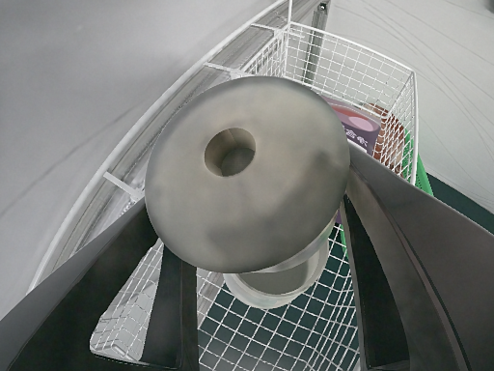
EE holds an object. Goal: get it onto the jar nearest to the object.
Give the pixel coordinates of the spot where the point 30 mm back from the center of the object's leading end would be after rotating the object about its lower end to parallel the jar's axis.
(273, 151)
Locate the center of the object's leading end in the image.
(266, 200)
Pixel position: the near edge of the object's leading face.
(247, 270)
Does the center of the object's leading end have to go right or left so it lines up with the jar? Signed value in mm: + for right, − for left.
9.5
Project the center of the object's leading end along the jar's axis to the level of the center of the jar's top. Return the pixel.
(263, 221)
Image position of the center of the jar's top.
(279, 244)
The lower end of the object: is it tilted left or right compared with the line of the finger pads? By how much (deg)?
0 deg
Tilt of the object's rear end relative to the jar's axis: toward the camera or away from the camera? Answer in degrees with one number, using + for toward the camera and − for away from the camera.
10
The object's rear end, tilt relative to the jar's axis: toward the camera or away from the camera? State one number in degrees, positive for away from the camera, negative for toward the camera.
-10
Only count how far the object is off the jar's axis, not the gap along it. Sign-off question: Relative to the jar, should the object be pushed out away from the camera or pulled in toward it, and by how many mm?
In toward the camera, 7.9 mm
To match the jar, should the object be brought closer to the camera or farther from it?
Closer
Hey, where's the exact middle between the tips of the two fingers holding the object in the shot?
(255, 172)
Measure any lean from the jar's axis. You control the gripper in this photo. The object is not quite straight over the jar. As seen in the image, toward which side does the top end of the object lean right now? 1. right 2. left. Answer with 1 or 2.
2
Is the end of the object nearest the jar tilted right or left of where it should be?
right
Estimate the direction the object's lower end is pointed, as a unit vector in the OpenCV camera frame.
[0.30, 0.35, 0.89]
